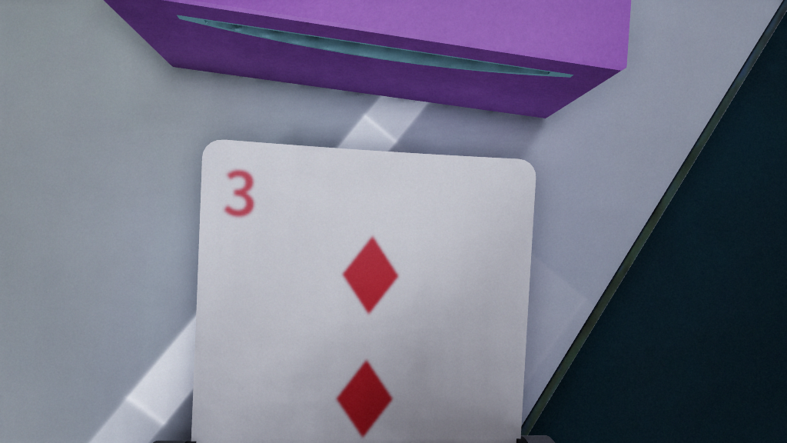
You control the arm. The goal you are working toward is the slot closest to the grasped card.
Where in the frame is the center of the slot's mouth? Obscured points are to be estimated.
[383, 53]

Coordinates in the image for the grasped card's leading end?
[376, 150]

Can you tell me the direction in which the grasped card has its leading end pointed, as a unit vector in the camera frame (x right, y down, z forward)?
[0.05, -1.00, -0.02]

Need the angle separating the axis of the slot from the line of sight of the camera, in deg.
64°

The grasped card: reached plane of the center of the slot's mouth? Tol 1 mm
no

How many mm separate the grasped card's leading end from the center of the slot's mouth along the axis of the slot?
17.1 mm

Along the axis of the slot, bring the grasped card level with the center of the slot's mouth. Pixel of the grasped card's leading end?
[386, 54]

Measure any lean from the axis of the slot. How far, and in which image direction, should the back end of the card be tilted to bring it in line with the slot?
3° to the left

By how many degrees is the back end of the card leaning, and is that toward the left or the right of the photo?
3°, toward the right.

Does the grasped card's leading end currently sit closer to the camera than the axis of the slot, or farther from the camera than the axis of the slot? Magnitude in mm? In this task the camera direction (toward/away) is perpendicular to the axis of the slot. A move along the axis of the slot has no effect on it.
farther, 0.3 mm

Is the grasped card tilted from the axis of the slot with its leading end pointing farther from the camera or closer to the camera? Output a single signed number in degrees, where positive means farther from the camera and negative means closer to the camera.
-4

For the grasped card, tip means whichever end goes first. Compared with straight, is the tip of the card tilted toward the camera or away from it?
The tip is tilted 4° toward the camera.
